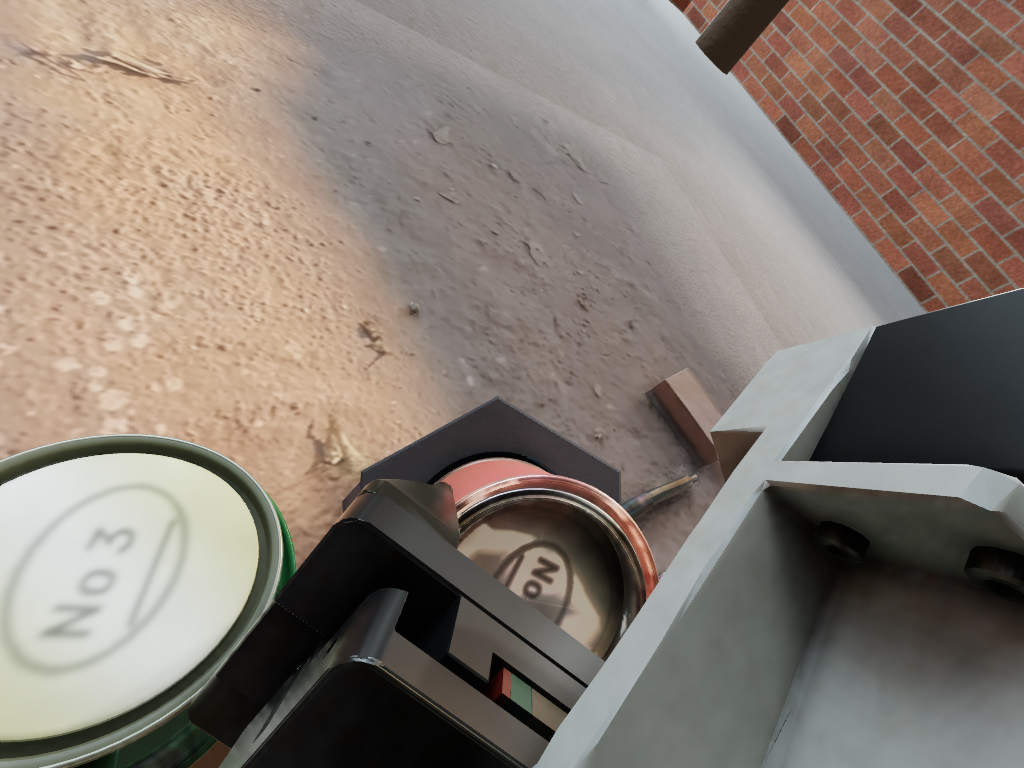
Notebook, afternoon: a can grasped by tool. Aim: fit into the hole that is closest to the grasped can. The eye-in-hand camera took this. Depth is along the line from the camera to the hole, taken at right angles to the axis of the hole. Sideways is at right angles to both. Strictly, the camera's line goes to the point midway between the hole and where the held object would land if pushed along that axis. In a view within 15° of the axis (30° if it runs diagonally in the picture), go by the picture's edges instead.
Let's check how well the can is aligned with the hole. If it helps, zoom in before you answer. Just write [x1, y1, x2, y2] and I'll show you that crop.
[240, 378, 630, 768]
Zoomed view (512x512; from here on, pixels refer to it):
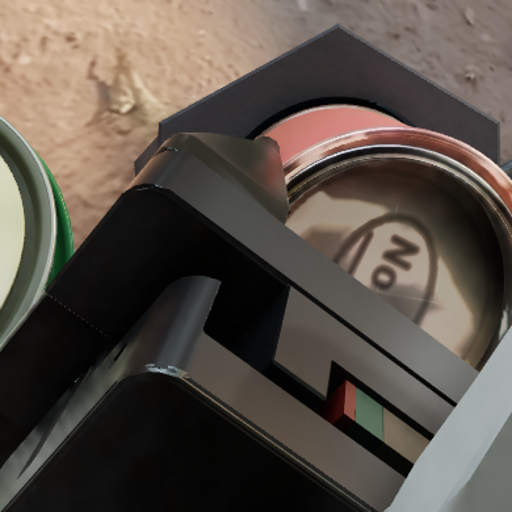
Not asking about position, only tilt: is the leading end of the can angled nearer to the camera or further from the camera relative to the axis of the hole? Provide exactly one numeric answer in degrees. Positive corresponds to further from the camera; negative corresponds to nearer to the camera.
-3
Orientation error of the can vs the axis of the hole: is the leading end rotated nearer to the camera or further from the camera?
nearer
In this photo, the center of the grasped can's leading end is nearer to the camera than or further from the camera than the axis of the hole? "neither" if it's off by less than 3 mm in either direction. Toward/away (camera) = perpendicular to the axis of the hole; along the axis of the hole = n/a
neither
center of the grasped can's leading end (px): [336, 227]
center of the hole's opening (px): [335, 225]
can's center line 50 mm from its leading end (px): [368, 287]
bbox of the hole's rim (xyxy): [205, 96, 457, 361]
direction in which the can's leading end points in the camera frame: [-0.19, 0.08, 0.98]
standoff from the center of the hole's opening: 4.3 mm
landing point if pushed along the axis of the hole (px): [334, 224]
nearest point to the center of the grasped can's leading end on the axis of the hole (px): [337, 228]
